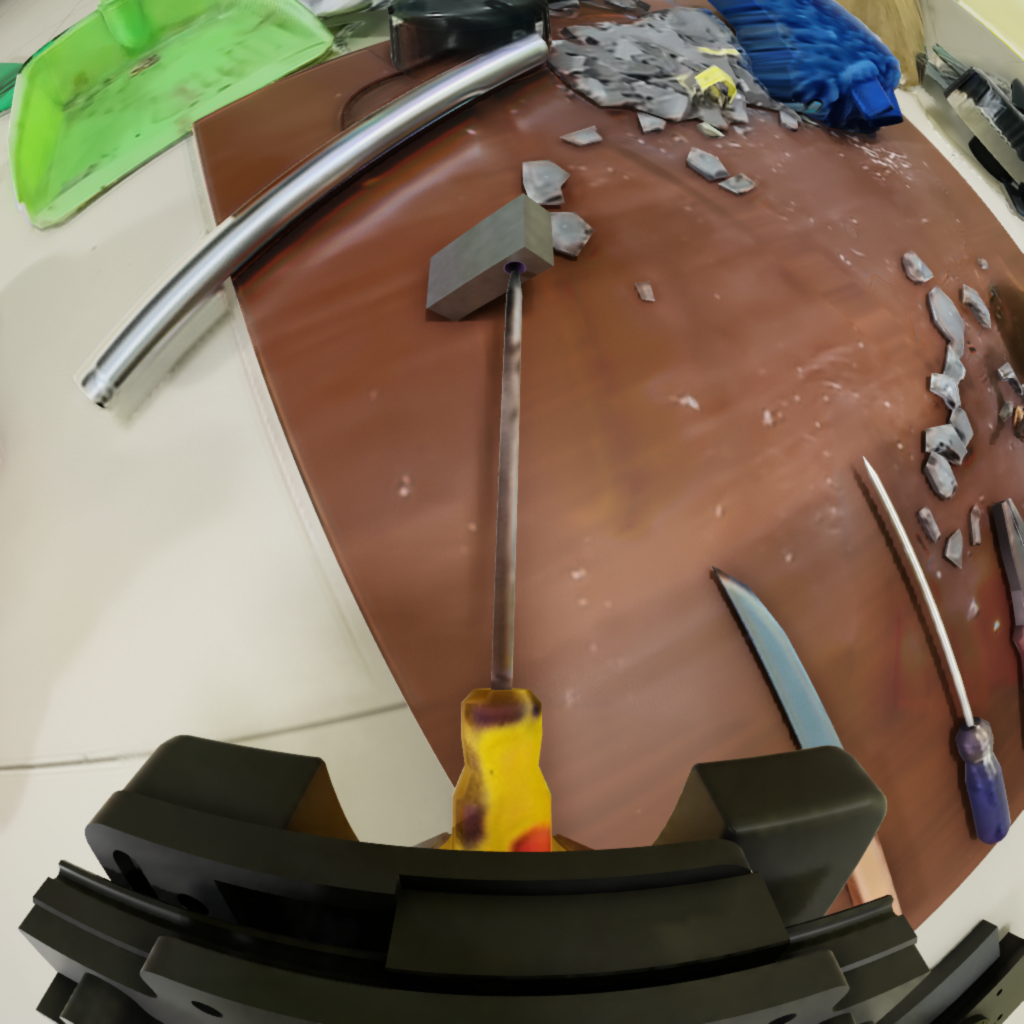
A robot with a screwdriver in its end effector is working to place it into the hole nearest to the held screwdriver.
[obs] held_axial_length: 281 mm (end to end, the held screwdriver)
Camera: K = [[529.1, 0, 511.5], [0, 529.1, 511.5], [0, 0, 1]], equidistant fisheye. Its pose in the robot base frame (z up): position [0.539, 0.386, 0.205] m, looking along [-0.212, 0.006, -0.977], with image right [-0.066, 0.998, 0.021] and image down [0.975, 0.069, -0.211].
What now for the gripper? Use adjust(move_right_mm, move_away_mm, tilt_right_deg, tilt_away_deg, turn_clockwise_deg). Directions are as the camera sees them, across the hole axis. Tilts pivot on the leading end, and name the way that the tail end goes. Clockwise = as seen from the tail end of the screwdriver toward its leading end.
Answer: adjust(0.0, -1.8, 1, 4, 0)
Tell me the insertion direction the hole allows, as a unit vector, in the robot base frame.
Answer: [-1.00, -0.07, 0.00]
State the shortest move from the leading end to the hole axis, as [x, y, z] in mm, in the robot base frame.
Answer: [0.0, 0.0, 1.8]
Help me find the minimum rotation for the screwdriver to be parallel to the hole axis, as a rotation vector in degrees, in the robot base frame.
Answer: [0, 4, 1]
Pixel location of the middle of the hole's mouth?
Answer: (514, 268)
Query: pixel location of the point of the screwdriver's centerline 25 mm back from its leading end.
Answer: (514, 322)
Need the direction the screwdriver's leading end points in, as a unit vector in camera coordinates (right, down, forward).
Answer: [0.00, -0.96, 0.28]
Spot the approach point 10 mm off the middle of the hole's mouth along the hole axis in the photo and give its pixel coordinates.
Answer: (515, 288)
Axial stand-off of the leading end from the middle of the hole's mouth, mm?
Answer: 1.1 mm
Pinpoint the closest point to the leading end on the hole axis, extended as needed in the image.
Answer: (514, 270)
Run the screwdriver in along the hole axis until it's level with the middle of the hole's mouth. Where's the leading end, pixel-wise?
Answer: (514, 270)
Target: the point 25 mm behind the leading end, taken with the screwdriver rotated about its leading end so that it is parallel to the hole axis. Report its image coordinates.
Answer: (515, 325)
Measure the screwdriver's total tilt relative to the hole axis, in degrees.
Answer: 4
